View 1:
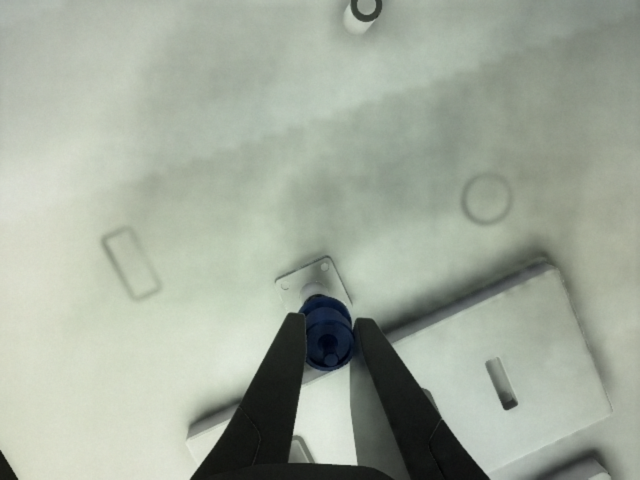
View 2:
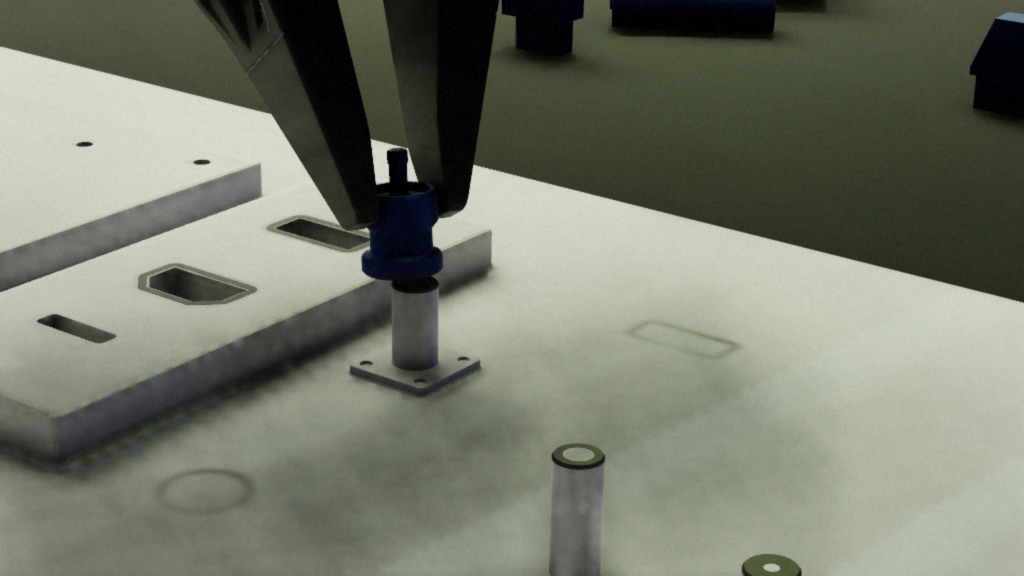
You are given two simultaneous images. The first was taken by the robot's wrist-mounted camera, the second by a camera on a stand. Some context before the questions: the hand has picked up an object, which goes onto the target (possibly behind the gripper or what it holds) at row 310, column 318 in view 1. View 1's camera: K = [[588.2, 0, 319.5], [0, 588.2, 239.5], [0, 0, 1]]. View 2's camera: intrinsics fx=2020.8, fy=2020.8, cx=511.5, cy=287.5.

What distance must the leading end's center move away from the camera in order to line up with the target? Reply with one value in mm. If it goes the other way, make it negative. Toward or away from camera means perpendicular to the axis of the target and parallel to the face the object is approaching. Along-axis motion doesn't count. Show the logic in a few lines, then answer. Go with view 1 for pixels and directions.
View 1: leading end at (323, 321), target at (318, 310)
View 2: leading end at (402, 270), target at (415, 281)
Let g be the gap along the axis, d the offset away from view 1's camera, and s the offset to the right in view 1
s ≈ 0.3 mm
In view 1 it looks 3.2 mm out along the axis: 0.28 g + 0.96 d = 3.2
In view 2 it looks 2.0 mm out along the axis: 0.93 g + 0.27 d - 0.25 s = 2.0
Solving: g = 1.4 mm, d = 2.9 mm
Answer: -2.9

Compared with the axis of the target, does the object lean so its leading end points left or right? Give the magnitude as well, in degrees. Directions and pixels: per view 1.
2° right

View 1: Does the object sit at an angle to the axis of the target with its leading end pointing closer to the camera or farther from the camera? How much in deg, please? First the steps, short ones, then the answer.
If it were straight, the object would be seen about 18° from end-on
It's seen about 24° from end-on
Its tail end leans 24 - 18 = 6° farther from the camera, so its leading end points closer to the camera
Answer: 6° closer

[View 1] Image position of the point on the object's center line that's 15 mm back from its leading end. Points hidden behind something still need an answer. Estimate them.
(328, 346)

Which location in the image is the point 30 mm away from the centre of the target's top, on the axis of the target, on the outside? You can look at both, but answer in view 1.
(330, 348)

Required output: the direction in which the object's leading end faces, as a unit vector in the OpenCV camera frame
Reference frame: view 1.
[-0.08, -0.26, 0.96]

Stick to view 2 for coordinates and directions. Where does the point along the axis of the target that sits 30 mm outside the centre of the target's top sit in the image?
(414, 118)

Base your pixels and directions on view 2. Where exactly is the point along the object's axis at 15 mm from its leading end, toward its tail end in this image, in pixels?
(398, 187)

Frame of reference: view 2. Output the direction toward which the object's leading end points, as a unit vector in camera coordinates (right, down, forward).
[0.03, 0.96, 0.27]

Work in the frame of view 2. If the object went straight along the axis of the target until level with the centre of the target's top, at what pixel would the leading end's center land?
(402, 277)

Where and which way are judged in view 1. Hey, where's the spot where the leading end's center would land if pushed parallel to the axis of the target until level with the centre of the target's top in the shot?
(322, 320)
